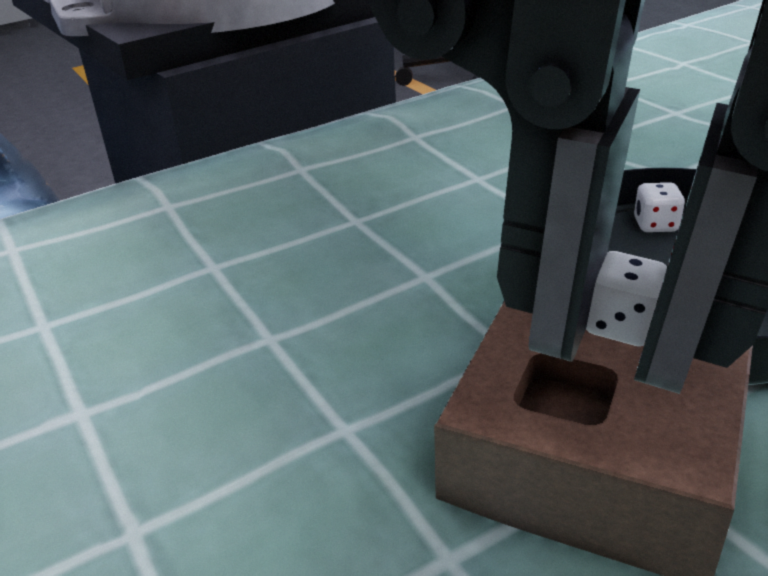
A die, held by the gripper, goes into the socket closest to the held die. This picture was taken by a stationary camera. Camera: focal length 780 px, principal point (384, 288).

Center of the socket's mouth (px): (566, 387)
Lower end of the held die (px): (618, 325)
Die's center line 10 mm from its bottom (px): (631, 276)
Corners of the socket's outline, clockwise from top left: (534, 350), (621, 370), (602, 429), (508, 404)
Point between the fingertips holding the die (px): (622, 302)
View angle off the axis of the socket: 49°
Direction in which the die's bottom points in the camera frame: [-0.03, 0.82, 0.57]
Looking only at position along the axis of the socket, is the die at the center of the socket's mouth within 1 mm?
No
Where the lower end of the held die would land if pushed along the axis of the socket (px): (606, 409)
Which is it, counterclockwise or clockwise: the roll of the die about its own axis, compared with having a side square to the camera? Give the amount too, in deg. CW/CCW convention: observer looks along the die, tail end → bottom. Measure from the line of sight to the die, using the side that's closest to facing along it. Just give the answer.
Clockwise, 2°
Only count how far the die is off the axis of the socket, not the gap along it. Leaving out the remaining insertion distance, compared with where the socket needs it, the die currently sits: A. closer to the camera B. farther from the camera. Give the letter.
A
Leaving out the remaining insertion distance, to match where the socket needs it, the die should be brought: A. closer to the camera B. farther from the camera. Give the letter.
B
